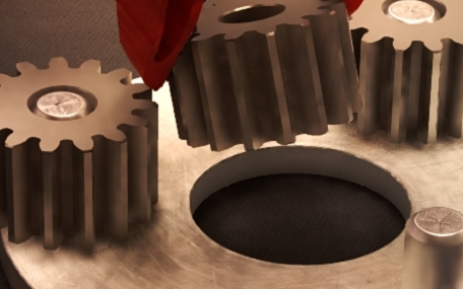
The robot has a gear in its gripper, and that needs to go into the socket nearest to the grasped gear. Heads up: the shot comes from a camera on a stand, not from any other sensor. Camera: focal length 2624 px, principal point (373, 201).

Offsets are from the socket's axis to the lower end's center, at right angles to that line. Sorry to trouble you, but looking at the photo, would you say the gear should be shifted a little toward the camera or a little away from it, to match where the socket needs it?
toward
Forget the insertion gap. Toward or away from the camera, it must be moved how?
Toward the camera
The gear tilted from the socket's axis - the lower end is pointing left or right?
right
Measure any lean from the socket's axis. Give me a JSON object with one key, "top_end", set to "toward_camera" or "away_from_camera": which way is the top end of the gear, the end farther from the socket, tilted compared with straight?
{"top_end": "away_from_camera"}
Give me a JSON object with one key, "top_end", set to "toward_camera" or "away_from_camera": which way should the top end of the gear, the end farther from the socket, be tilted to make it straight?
{"top_end": "toward_camera"}
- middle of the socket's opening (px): (300, 203)
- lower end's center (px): (271, 121)
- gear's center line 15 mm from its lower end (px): (259, 58)
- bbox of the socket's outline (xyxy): [189, 146, 410, 263]
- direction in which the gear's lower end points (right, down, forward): [0.16, 0.94, 0.31]
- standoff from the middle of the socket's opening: 18 mm
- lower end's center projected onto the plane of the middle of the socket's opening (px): (269, 187)
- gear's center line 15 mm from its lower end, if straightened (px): (272, 64)
